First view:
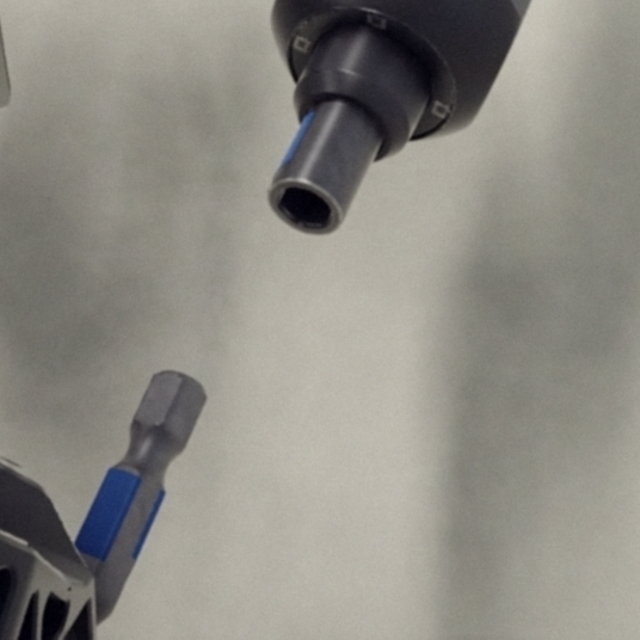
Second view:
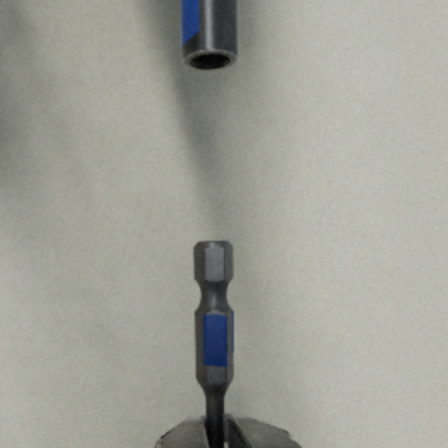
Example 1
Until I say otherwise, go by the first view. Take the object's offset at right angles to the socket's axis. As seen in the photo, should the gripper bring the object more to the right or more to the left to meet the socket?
It should bring it more to the right.
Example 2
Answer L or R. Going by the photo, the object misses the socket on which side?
L
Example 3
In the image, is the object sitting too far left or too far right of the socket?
Left
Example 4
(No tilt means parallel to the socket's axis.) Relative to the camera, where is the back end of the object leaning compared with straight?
Away from the camera
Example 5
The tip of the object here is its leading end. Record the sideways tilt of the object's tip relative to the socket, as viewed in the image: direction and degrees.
Left, 2.7°
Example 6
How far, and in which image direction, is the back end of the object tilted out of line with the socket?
2.7° to the right
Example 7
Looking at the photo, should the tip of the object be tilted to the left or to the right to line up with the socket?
To the right.
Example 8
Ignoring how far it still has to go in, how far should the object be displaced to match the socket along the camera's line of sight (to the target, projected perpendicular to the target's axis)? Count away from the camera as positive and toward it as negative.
+5.1 mm
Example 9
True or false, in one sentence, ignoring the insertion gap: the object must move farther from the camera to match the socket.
True, it must move farther from the camera.
